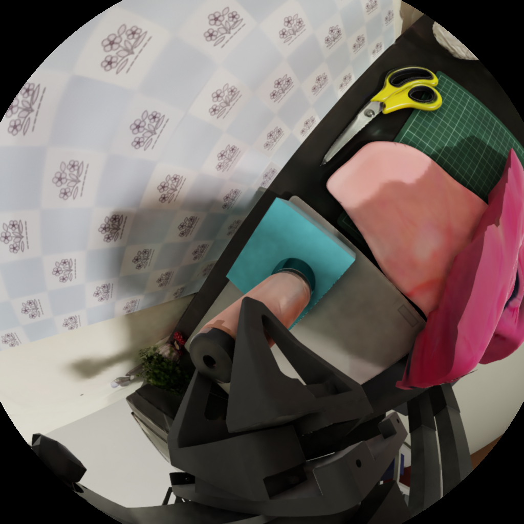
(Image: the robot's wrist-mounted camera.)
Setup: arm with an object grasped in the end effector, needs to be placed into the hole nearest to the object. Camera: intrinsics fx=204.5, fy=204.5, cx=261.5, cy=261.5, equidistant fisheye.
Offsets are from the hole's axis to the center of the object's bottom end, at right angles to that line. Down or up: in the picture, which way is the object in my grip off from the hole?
down
